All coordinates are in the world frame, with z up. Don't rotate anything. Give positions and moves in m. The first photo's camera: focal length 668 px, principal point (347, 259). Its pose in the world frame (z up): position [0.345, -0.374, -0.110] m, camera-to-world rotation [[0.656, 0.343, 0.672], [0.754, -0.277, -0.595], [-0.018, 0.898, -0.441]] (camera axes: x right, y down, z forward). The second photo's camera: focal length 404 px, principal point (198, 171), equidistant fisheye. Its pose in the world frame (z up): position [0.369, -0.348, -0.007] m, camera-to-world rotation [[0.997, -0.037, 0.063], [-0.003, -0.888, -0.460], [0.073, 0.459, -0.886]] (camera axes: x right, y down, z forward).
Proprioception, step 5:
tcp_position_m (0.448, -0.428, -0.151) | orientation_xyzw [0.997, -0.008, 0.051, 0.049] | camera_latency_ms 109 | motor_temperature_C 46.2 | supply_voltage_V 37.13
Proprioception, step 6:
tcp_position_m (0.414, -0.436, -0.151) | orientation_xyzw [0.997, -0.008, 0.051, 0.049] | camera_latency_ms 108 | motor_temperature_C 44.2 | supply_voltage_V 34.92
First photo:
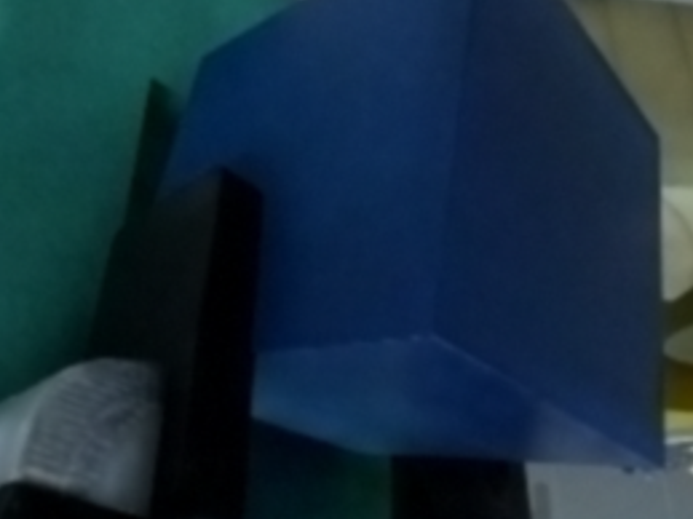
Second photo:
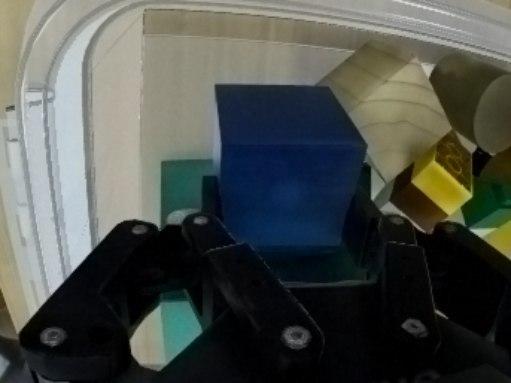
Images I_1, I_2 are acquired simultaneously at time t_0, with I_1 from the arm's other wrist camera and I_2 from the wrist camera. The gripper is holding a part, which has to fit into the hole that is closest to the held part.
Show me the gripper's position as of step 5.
(0.448, -0.428, -0.151)
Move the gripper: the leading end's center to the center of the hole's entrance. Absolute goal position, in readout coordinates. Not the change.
(0.414, -0.442, -0.151)
